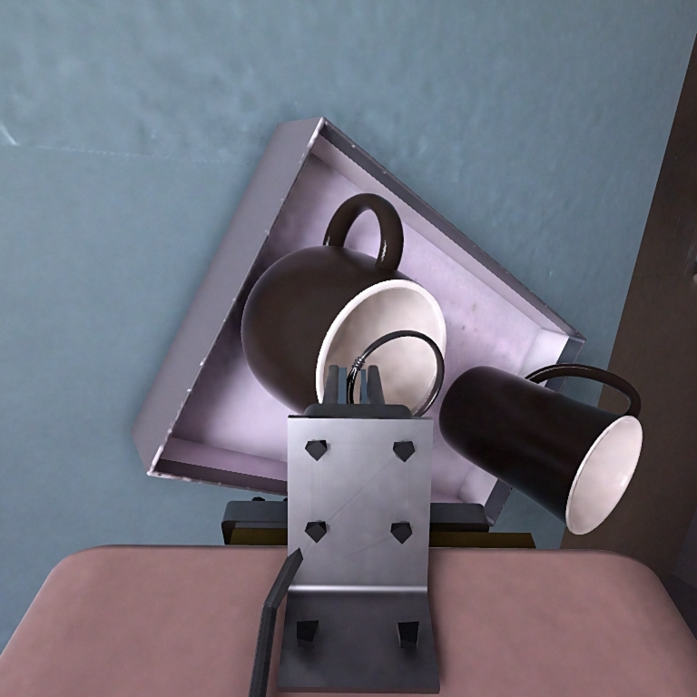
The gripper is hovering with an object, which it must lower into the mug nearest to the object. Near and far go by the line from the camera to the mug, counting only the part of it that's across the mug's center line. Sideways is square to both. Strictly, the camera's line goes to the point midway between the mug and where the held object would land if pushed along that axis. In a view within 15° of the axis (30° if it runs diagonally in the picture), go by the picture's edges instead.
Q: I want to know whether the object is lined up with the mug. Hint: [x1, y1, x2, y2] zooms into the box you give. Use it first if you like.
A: [230, 210, 540, 520]
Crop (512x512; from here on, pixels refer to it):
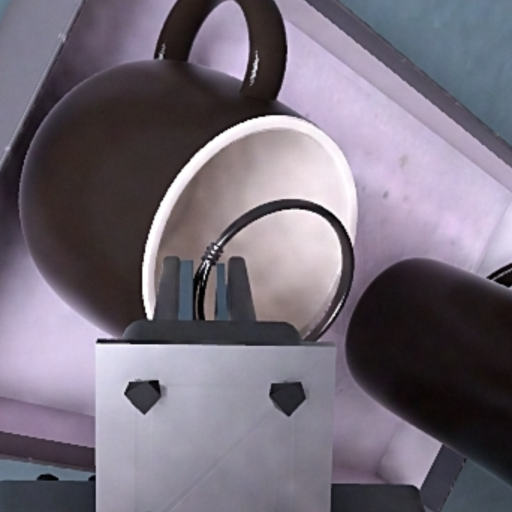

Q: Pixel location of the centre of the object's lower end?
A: (269, 284)

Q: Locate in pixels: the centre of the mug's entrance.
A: (261, 251)

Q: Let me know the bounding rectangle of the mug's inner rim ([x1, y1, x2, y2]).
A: [155, 130, 350, 366]

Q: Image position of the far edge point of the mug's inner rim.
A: (331, 290)

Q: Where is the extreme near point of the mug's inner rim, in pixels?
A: (175, 204)

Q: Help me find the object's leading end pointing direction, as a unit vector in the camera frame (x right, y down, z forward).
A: [-0.45, -0.37, 0.82]

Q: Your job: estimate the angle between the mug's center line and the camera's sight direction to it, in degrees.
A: 46 degrees

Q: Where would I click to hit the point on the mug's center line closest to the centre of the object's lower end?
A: (287, 265)

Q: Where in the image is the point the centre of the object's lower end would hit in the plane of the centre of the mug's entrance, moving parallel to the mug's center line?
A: (242, 270)

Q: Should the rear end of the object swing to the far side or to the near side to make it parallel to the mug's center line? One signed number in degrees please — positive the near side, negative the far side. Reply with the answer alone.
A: -6

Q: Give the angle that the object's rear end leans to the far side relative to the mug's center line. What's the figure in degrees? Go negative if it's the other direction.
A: -6

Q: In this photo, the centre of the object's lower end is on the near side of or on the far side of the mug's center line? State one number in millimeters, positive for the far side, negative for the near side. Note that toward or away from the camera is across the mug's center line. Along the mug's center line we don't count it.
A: -2.8

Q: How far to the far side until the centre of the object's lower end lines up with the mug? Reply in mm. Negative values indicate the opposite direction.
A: 2.8

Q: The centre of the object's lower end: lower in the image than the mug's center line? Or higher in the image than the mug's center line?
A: Lower

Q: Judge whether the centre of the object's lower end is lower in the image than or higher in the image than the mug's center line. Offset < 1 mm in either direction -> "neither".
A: Lower

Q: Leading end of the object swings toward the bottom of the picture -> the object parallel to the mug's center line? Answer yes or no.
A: Yes
